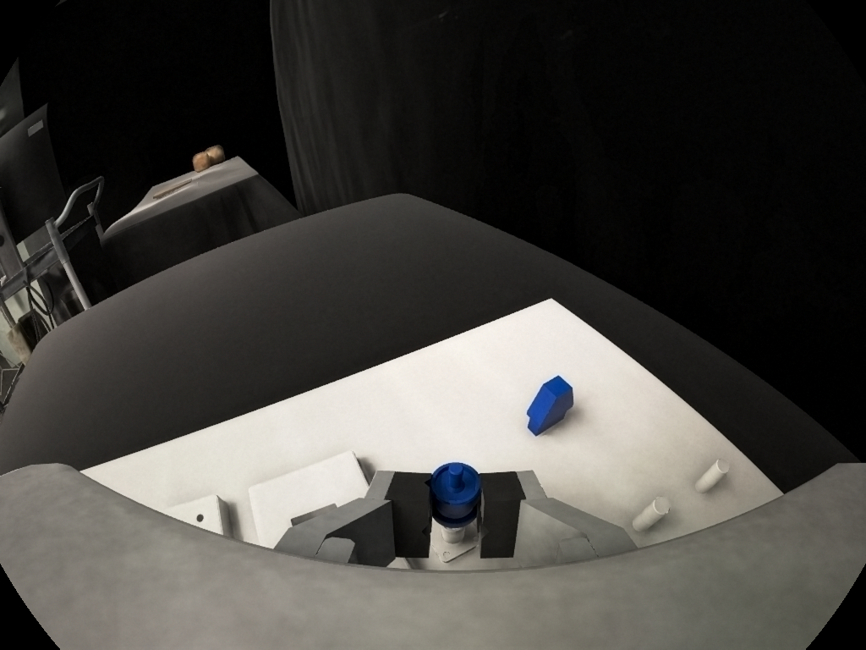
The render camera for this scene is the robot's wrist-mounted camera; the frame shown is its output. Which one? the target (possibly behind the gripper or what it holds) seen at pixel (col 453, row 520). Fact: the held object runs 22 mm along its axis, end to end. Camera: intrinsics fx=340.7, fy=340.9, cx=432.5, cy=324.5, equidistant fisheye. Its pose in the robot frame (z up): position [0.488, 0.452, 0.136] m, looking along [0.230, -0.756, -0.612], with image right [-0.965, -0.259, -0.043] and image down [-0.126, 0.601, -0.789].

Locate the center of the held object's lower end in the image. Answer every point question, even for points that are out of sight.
(454, 506)
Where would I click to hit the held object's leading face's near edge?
(453, 528)
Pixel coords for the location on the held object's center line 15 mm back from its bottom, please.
(455, 481)
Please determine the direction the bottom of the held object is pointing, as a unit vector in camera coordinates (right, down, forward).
[0.03, 0.84, 0.55]
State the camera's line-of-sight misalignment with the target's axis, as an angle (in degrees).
19
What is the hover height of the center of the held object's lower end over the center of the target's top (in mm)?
17.9
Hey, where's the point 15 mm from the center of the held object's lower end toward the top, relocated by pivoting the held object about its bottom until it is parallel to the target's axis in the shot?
(455, 485)
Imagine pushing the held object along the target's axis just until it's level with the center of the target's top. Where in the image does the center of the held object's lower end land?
(454, 525)
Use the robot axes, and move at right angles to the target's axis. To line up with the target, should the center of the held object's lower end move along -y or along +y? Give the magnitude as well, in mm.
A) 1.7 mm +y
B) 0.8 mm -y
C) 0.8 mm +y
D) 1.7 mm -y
D
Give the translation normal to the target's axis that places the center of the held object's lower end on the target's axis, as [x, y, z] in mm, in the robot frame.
[0.6, -1.7, 0.0]
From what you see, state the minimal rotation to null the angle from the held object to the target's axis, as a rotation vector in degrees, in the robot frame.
[-5, 0, 0]
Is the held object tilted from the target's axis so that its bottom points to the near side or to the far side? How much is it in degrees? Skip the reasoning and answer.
5 deg to the near side
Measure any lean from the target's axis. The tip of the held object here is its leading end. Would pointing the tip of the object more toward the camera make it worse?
Yes
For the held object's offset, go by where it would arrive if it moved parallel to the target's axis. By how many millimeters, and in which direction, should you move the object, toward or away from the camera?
1.7 mm away from the camera
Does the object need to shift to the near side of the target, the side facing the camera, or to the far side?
far
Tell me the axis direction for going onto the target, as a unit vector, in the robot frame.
[0.00, 0.00, -1.00]
